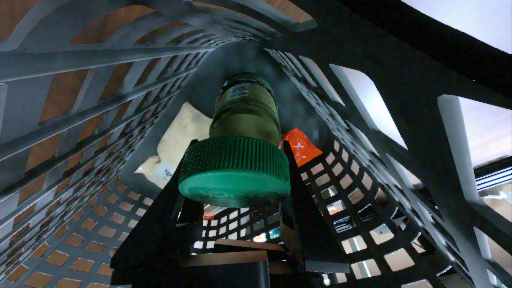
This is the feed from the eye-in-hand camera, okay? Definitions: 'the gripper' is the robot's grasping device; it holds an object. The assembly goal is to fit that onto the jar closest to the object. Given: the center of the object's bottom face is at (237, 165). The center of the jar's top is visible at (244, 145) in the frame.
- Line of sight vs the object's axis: 63 degrees
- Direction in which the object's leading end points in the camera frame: [0.01, -0.82, 0.57]
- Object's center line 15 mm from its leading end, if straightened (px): (235, 183)
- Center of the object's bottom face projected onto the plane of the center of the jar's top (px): (241, 137)

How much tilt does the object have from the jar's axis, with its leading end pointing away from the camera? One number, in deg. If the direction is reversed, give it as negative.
-17

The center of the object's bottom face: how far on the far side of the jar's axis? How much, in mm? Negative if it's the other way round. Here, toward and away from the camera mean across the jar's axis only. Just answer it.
-7.3

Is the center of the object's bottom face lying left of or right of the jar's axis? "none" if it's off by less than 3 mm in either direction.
Left

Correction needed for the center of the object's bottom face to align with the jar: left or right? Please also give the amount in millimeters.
3.7 mm right
